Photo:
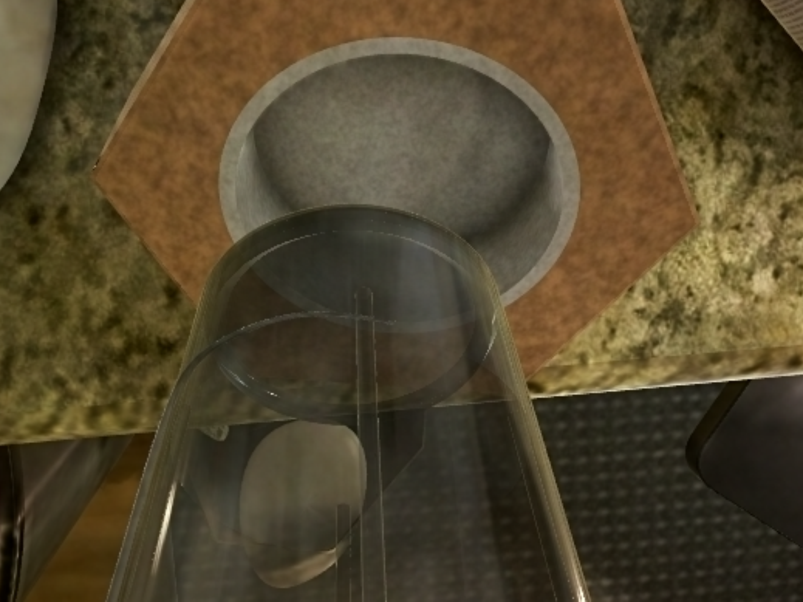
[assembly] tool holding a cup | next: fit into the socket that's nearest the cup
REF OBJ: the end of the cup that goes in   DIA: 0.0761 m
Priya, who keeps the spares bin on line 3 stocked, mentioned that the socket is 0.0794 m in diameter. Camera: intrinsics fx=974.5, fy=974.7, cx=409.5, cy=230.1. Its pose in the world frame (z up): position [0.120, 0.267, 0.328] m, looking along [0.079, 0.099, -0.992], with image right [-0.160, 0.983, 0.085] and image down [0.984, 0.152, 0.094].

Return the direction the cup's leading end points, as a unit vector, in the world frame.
[-0.57, -0.08, -0.82]
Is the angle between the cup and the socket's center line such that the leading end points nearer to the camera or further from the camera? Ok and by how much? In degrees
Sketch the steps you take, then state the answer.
Leading end at (351, 312)
50 mm back along its center line: (353, 489)
If it were straight, that would be at (336, 480)
The difference has a component of 8.7 px further from the camera
At about 3.16 px/mm, that's 8.7 / 3.16 = 2.8 mm
Its rear end leans asin(2.8 / 50) = 3° that way, so its leading end points nearer to the camera
Answer: Nearer, 3 degrees
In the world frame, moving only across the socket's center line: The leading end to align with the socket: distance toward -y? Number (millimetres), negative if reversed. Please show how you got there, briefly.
Move to the right ≈ 9.8 mm, along [-0.09, 0.99, 0.06]
Move further from the camera ≈ -20.8 mm, along [0.84, 0.11, -0.53]
y: 9.8 × 0.99 + -20.8 × 0.11 = 7.4 mm
Answer: -7.4
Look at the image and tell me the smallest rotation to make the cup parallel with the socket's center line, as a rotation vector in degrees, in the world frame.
[4, -3, -2]
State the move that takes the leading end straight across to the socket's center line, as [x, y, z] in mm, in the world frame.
[-18.4, 7.5, 11.6]
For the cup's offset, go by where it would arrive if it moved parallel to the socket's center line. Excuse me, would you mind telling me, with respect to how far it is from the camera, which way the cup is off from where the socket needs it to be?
Too far from the camera
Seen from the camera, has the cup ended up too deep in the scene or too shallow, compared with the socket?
Too deep
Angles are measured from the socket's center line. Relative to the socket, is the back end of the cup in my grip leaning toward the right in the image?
Yes
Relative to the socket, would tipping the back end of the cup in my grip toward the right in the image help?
No
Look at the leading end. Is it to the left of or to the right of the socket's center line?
Left
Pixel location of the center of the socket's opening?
(399, 201)
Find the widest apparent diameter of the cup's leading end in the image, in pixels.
292 px
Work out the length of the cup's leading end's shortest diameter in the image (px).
206 px
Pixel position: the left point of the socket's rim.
(235, 190)
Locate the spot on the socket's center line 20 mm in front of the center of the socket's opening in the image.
(397, 253)
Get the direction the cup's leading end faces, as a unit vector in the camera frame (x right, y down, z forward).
[-0.05, -0.65, 0.76]
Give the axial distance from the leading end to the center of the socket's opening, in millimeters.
18.0 mm
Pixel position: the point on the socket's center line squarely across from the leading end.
(397, 247)
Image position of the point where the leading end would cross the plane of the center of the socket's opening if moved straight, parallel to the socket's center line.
(355, 265)
